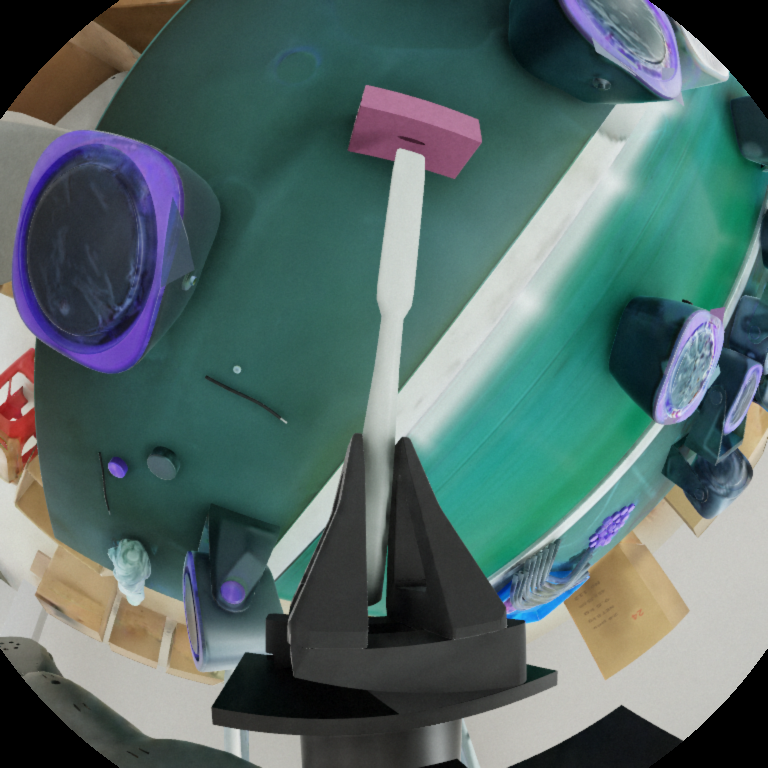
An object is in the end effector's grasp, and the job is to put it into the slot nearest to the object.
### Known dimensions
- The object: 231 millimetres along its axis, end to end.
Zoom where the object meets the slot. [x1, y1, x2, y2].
[320, 90, 470, 240]
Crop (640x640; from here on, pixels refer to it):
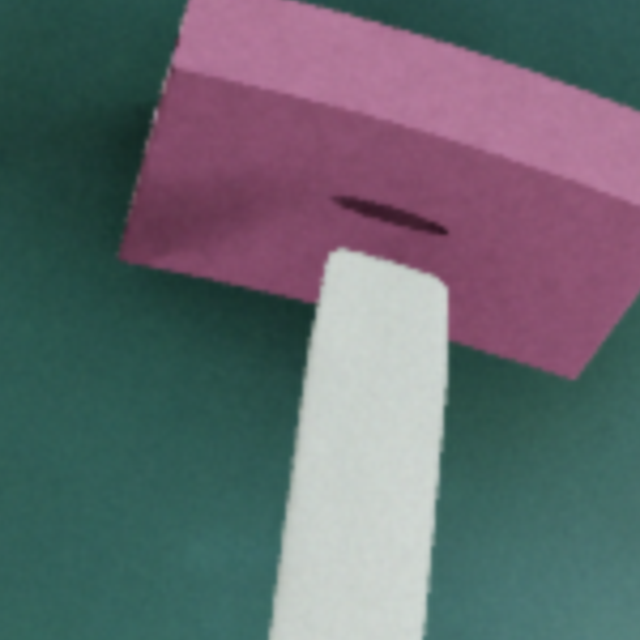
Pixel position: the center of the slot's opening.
[389, 214]
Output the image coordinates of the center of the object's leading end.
[389, 264]
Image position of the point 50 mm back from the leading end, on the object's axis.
[359, 546]
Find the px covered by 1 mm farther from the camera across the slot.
4.8
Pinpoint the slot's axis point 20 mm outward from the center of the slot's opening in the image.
[384, 297]
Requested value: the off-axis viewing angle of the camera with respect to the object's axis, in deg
42°
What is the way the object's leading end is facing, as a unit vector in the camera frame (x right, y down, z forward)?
[0.11, -0.99, 0.11]
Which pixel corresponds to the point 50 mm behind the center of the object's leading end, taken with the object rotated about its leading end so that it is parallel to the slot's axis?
[372, 539]
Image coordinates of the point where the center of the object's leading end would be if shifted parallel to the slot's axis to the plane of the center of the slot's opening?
[395, 165]
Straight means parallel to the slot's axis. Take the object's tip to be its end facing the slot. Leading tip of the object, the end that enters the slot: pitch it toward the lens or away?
Away
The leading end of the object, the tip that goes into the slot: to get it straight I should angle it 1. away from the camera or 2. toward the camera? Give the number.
1
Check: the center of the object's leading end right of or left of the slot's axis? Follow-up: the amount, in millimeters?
Right, 0.4 mm
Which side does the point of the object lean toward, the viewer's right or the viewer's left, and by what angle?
The viewer's right, 2°
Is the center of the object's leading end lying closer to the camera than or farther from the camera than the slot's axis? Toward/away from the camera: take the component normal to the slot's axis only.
Closer
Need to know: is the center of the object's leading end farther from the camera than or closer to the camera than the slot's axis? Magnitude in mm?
Closer, 10.0 mm
